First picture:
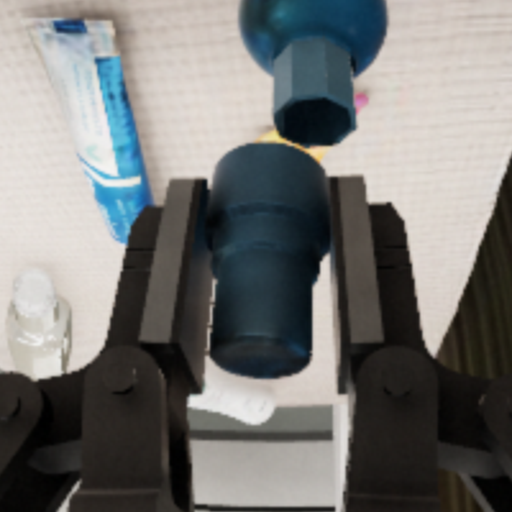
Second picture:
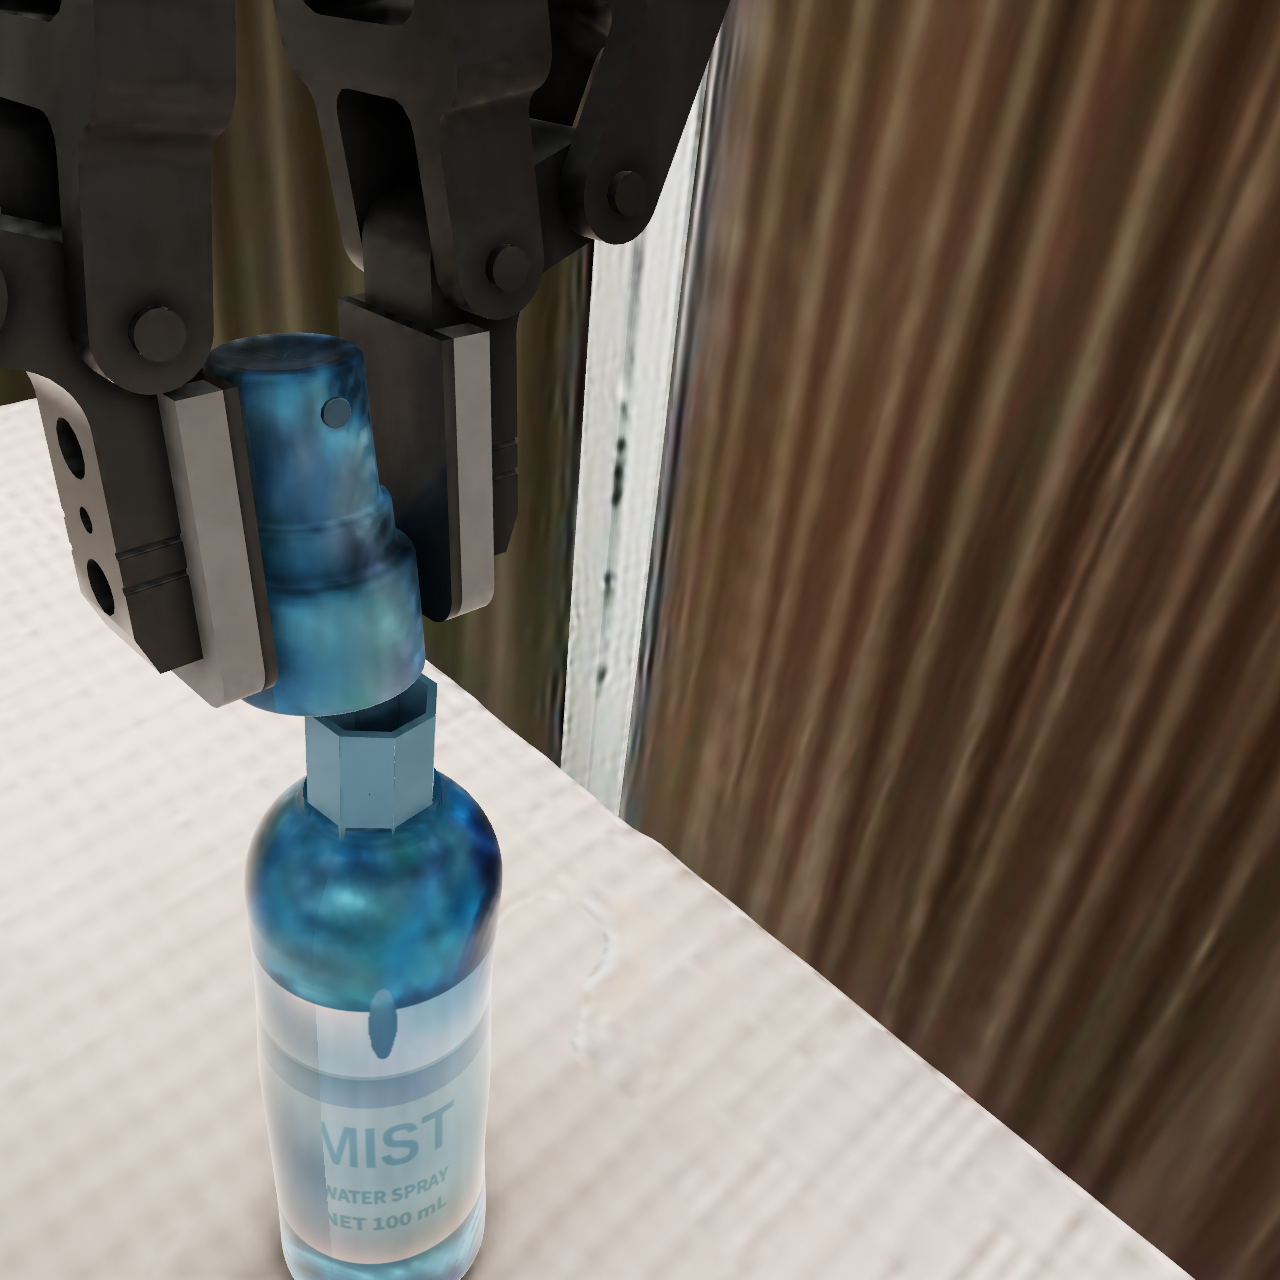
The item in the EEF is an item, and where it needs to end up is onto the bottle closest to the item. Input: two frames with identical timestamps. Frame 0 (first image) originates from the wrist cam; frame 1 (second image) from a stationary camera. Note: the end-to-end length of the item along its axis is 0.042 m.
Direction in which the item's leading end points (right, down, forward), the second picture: [-0.03, 0.87, 0.49]
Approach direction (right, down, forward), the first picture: [-0.01, -0.76, 0.64]
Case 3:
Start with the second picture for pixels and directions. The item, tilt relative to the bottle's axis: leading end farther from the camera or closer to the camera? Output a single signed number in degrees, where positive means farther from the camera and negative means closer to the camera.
-7
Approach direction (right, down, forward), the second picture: [-0.11, 0.81, 0.57]
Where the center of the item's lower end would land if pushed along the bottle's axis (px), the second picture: (330, 740)
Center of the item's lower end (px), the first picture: (271, 180)
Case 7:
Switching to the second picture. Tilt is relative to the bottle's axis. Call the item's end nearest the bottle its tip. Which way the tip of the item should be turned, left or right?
It should be turned to the left.
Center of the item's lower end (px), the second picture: (327, 670)
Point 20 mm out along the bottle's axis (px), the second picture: (370, 575)
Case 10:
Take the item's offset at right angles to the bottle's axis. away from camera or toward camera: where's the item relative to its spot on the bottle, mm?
toward camera, 9.3 mm
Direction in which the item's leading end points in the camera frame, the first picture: [-0.02, -0.68, 0.74]
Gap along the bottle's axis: 11.7 mm
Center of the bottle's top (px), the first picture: (315, 122)
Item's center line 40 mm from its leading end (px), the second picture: (295, 365)
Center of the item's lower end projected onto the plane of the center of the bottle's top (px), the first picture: (272, 137)
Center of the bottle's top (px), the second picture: (371, 695)
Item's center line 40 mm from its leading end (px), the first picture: (266, 353)
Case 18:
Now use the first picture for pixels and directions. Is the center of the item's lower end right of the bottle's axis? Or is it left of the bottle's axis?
Left
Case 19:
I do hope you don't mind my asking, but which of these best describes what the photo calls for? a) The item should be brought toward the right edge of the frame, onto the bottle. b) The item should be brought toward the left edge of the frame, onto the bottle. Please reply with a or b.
a
